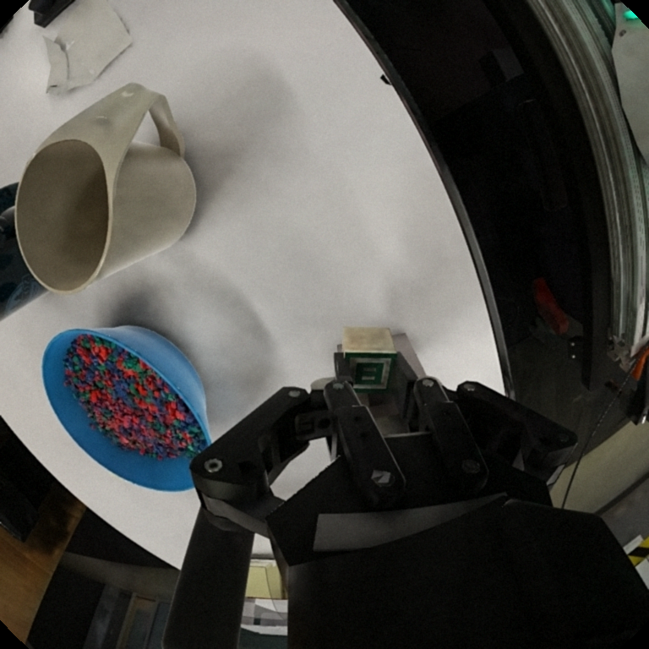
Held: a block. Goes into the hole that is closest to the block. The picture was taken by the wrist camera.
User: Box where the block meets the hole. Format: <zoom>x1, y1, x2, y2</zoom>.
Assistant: <zoom>290, 260, 500, 470</zoom>
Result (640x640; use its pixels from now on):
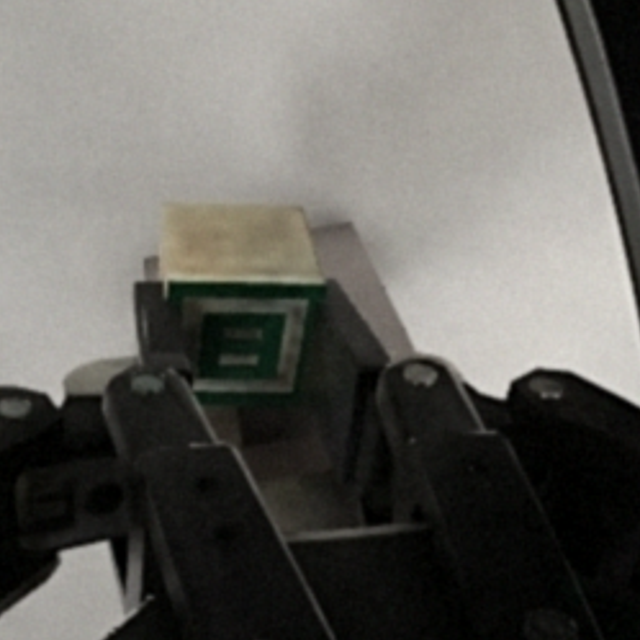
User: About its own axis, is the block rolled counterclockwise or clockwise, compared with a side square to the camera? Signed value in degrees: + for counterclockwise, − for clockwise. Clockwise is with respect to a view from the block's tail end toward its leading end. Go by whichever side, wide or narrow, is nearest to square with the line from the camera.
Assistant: 9
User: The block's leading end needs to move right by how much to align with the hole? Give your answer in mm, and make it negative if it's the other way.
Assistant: 16
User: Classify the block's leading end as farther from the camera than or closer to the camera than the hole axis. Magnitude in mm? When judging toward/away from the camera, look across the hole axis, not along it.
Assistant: Farther, 15 mm
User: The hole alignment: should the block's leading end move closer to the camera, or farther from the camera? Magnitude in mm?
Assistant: Closer, 15 mm
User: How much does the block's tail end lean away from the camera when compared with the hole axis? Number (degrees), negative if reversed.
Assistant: -4
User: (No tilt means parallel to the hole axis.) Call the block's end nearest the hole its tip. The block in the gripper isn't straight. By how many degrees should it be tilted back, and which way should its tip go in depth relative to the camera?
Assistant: 4°, tip toward the camera
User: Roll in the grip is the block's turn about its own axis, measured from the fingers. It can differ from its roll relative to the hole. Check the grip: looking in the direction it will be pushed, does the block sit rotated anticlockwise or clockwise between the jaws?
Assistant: It sits rotated clockwise between the jaws.
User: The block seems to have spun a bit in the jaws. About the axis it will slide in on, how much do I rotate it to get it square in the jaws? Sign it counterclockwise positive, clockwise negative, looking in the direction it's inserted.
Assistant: 3°
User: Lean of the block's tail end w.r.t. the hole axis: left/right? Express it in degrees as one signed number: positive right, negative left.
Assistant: 13
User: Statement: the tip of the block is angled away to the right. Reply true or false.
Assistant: false
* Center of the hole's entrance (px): (316, 418)
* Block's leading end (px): (227, 358)
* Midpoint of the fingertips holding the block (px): (233, 328)
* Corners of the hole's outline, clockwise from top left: (231, 386), (373, 360), (410, 453), (249, 484)
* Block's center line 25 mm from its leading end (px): (239, 254)
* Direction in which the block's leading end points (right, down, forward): [-0.02, 0.87, 0.50]
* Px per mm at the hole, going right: 5.2
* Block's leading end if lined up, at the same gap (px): (313, 393)
